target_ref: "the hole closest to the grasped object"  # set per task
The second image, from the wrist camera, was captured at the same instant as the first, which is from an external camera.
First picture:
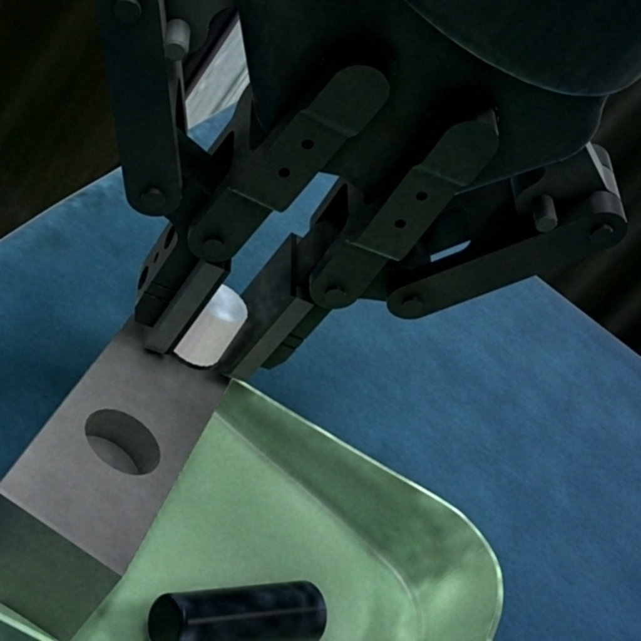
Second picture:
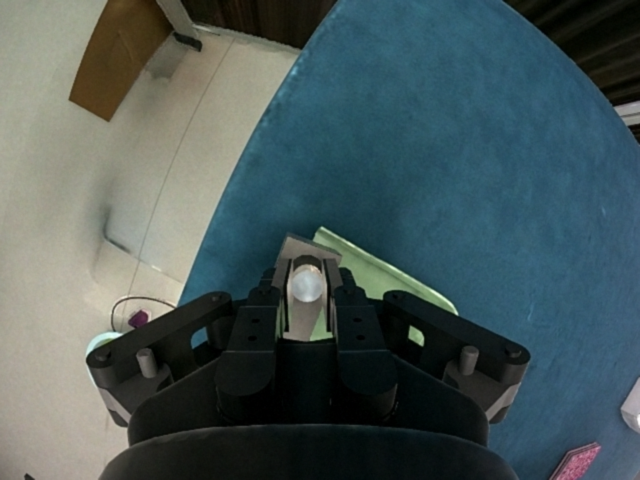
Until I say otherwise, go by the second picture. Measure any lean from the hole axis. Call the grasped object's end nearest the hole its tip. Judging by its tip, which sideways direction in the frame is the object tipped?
Right
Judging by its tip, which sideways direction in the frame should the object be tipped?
Left
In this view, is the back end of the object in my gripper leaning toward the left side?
Yes
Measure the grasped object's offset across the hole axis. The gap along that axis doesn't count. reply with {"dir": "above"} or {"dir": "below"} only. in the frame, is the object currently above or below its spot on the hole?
{"dir": "below"}
